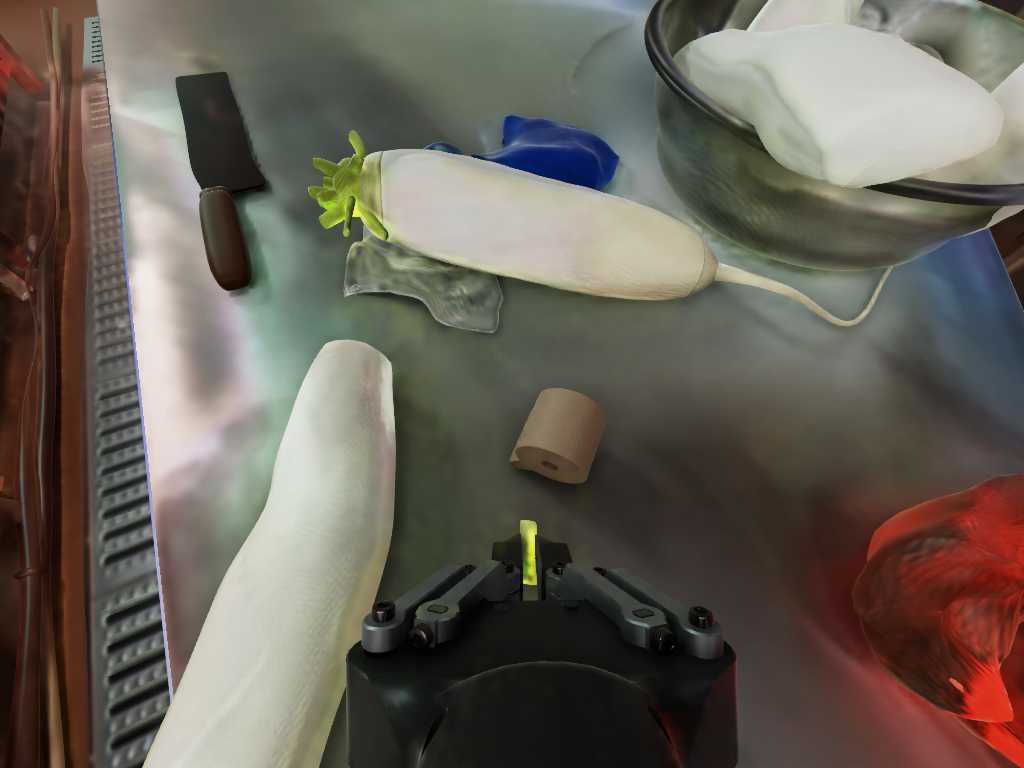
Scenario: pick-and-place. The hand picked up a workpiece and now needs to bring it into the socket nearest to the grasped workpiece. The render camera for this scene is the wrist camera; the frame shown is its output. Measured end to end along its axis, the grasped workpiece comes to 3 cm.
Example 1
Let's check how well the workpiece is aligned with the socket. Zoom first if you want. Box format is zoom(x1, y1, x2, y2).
zoom(460, 450, 620, 610)
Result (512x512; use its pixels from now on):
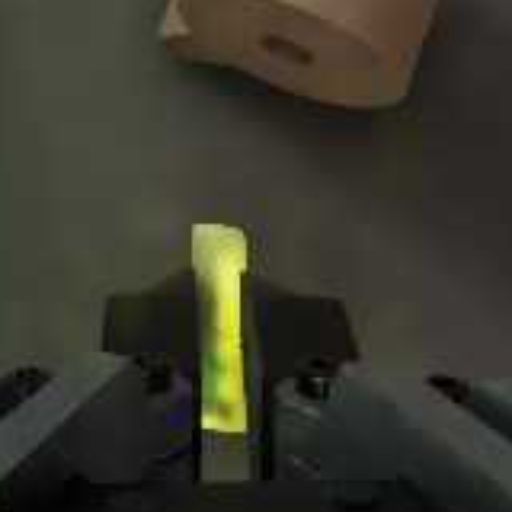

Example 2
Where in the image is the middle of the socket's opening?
(287,50)

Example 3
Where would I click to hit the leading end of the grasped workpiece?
(217,224)

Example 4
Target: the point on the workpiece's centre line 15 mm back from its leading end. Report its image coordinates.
(218,324)

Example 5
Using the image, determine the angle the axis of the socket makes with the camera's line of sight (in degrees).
70.5

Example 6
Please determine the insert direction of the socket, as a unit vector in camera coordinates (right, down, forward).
[0.39, -0.80, 0.46]

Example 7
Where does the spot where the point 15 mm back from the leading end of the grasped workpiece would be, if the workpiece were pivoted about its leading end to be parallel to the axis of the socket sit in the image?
(180,316)

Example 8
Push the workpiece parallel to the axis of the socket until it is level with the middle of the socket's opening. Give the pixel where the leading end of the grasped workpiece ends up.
(287,43)

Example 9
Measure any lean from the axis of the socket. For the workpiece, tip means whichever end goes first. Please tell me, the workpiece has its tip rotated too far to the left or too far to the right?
Too far to the left.

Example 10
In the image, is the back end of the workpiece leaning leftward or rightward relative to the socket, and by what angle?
Rightward, 22.3°

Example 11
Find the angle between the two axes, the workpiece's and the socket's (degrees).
22.3
